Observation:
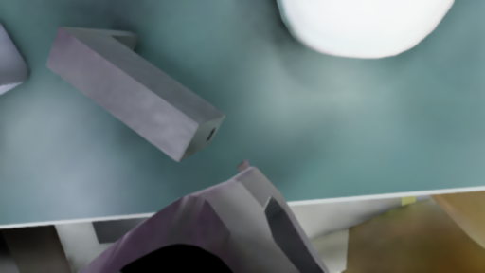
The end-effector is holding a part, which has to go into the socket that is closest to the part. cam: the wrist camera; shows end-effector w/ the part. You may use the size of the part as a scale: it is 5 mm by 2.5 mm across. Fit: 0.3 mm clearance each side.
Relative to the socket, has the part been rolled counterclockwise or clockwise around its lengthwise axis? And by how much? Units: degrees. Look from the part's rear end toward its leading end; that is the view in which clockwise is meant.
Unclear from this view: somewhere between 10° clockwise and 22° counterclockwise. I'd look again from closer, or from another side.
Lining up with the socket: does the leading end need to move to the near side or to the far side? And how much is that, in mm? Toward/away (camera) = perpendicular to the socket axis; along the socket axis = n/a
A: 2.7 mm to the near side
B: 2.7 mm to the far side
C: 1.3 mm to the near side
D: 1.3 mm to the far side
A
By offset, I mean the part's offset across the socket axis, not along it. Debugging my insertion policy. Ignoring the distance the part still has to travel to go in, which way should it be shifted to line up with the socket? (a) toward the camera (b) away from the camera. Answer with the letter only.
a
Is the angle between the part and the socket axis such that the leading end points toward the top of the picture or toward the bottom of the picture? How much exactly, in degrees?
Up, 22°
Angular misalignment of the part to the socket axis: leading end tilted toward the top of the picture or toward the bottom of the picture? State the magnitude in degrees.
Up, 22°
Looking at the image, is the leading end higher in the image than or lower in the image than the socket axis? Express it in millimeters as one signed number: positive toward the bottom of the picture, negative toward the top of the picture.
1.9
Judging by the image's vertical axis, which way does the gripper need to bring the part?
Up
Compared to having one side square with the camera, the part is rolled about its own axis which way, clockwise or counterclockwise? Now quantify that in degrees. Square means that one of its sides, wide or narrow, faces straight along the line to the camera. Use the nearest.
Unclear from this view: probably between 8° counterclockwise and 40° counterclockwise. A closer look or another angle would help.
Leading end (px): (241, 163)
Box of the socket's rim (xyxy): [206, 127, 216, 141]
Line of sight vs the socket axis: 77°
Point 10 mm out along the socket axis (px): (235, 151)
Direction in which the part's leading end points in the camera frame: [-0.53, -0.80, 0.27]
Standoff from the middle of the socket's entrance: 13.8 mm
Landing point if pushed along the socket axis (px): (209, 140)
